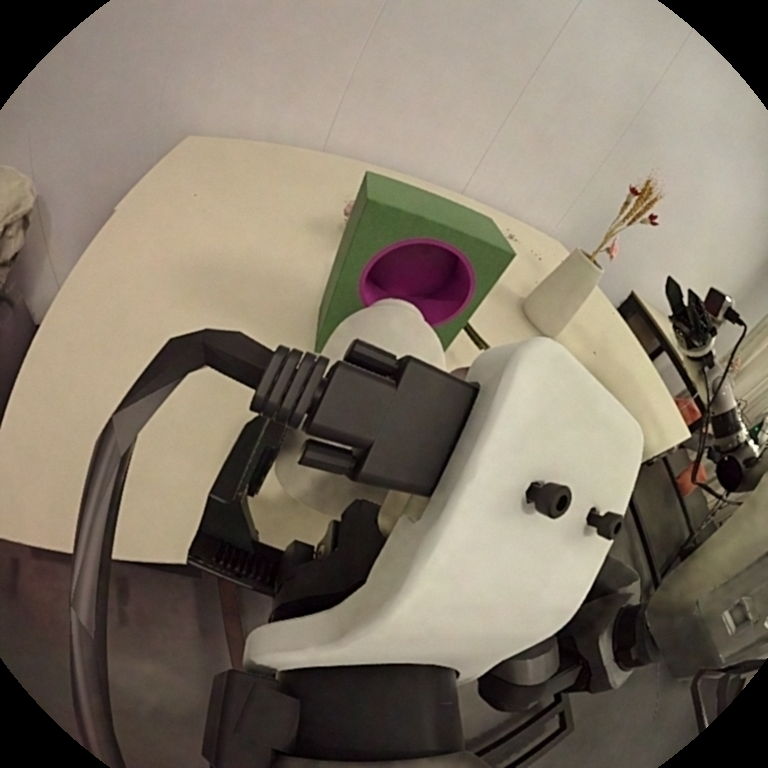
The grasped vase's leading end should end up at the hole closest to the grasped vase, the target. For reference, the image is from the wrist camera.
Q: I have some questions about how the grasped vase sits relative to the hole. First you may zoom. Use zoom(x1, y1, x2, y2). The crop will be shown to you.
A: zoom(260, 170, 630, 540)
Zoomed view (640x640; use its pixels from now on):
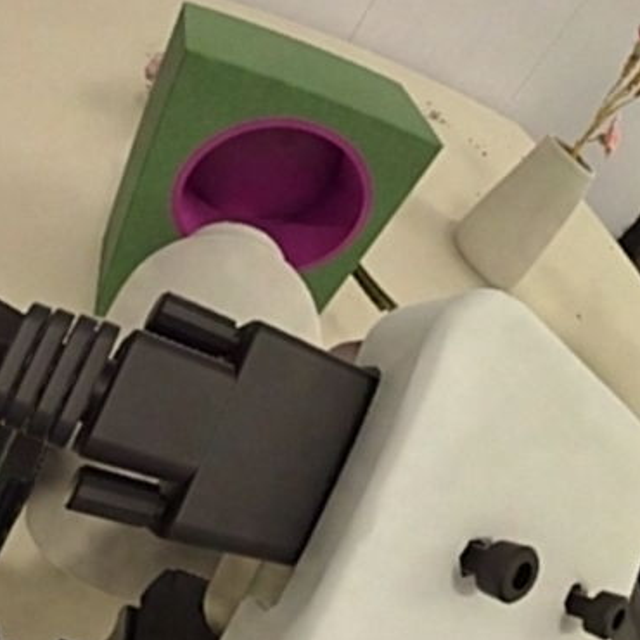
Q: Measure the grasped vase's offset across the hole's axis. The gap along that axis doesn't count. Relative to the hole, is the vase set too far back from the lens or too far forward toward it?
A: Too far back from the lens, 22.4 mm.
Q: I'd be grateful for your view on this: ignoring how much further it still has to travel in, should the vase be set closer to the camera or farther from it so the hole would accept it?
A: closer
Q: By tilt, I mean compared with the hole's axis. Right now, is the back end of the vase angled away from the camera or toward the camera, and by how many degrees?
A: Toward the camera, 10.9 degrees
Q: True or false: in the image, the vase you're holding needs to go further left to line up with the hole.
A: False
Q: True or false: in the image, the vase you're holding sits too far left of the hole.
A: True
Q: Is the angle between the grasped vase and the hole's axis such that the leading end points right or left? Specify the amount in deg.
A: Right, 10.7°
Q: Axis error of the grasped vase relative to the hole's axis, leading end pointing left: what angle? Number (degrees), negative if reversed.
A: -10.7
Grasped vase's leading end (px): [231, 267]
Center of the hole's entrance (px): [273, 206]
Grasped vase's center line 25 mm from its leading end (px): [223, 303]
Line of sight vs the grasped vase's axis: 35.4°
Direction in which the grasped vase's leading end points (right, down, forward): [0.16, -0.70, 0.69]
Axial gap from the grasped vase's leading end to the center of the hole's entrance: 9.1 mm
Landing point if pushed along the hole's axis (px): [230, 253]
